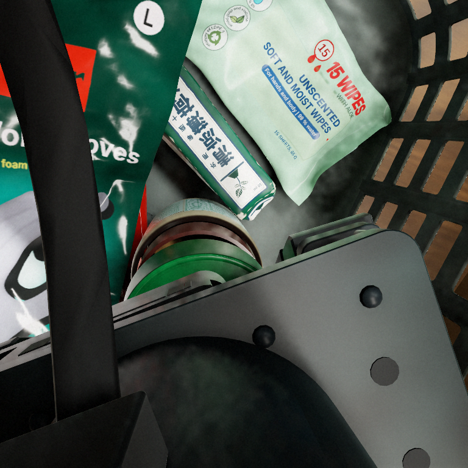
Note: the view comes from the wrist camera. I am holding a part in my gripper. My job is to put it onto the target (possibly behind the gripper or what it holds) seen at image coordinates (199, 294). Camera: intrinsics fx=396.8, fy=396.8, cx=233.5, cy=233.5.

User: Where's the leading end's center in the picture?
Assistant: (201, 312)
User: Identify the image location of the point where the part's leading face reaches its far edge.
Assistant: (206, 378)
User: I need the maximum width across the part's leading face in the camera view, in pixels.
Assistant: 153
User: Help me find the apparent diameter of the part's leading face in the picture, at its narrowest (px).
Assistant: 138
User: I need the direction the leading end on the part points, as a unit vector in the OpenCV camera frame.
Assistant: [-0.15, -0.24, 0.96]
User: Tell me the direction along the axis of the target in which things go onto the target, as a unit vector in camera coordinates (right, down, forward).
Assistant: [-0.12, -0.23, 0.97]
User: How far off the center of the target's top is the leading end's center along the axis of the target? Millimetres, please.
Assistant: 4 mm
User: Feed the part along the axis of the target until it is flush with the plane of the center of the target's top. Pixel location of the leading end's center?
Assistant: (200, 308)
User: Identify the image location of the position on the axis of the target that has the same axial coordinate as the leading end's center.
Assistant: (200, 297)
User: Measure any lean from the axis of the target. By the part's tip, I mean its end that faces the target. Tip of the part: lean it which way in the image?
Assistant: Right
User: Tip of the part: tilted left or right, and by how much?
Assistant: Left by 1.8°
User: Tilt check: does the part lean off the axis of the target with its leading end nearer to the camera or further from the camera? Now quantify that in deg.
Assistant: 0.9° nearer
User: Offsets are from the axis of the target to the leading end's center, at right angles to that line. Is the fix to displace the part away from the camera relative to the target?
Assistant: No
